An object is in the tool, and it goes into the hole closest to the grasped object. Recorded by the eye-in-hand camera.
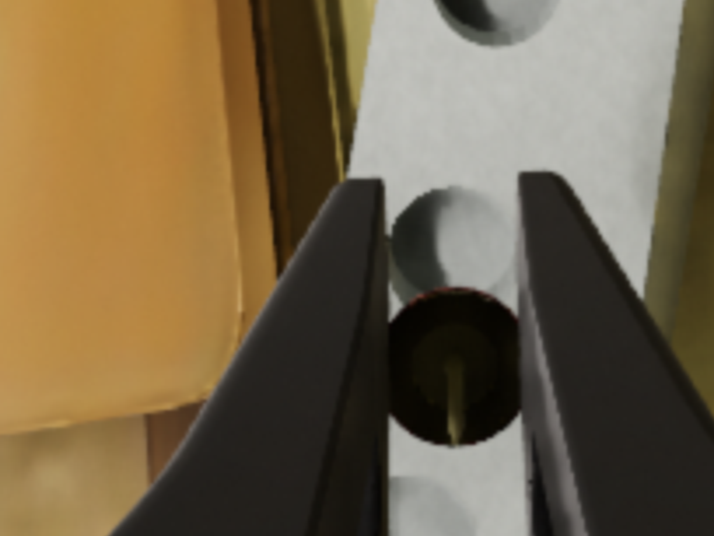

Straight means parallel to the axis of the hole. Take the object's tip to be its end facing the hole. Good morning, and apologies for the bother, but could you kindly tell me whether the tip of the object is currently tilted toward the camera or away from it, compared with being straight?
Toward
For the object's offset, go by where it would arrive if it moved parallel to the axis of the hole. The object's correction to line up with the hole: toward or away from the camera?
Away
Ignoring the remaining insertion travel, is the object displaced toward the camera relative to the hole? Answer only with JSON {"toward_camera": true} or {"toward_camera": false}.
{"toward_camera": true}
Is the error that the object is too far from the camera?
No
